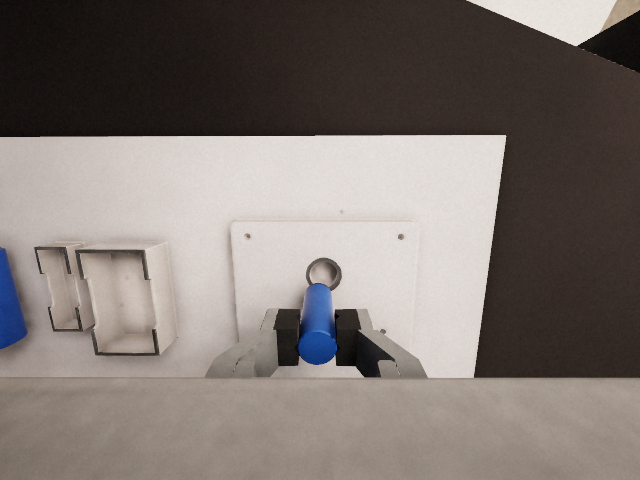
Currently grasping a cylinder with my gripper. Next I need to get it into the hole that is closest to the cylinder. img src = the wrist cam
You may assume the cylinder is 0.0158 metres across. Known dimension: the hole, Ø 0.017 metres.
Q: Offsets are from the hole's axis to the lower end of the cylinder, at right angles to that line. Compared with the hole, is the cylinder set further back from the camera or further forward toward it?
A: Further back
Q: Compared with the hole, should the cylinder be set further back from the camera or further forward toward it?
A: Further forward
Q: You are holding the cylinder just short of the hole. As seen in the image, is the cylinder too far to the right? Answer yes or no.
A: No
